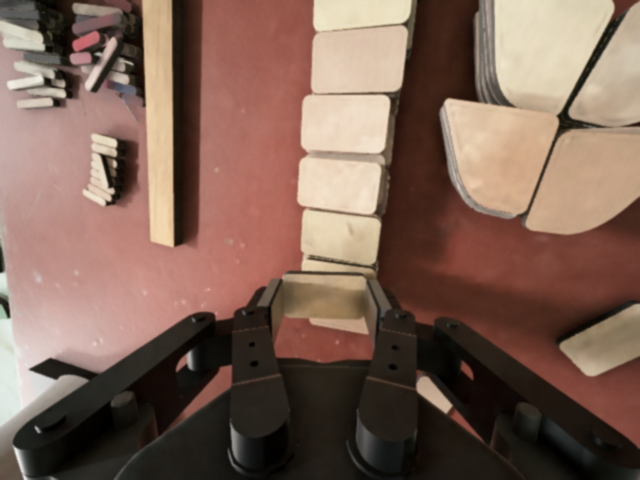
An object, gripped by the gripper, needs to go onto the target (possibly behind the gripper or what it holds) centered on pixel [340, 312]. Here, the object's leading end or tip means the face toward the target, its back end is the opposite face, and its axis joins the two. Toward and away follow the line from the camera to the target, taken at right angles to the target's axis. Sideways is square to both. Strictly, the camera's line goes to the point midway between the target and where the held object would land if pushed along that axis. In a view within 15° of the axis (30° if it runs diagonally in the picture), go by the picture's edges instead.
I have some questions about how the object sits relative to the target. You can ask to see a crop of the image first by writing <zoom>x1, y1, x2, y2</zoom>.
<zoom>230, 160, 460, 390</zoom>
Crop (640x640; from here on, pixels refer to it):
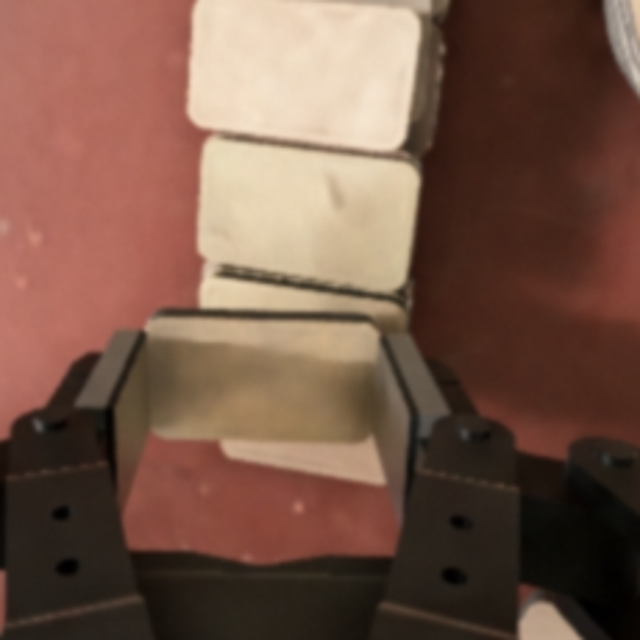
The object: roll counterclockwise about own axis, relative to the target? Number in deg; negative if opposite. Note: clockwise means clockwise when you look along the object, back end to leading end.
-1
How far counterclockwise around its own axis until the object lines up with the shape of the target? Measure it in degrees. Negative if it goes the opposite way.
1
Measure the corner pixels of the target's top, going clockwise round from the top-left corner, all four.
(220, 361), (402, 387), (394, 488), (219, 457)
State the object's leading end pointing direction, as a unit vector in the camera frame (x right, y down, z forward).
[0.02, -0.33, 0.95]
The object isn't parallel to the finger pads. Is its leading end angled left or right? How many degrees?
Hard to tell from this view: probably between 19° left and 10° right. A closer look or another angle would help.
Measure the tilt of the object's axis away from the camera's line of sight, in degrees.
30
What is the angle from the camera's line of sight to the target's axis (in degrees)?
32
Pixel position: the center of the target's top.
(306, 424)
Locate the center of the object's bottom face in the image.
(261, 370)
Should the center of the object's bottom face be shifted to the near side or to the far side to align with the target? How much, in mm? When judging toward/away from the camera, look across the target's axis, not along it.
27.3 mm to the far side
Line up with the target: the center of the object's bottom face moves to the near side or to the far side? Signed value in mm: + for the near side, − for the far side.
-27.3
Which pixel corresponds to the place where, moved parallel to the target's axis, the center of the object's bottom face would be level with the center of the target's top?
(297, 313)
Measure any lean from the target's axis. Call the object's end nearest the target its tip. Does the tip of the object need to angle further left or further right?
Further right
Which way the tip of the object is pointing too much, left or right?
It points too much to the left.
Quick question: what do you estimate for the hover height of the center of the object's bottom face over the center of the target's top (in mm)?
34.3
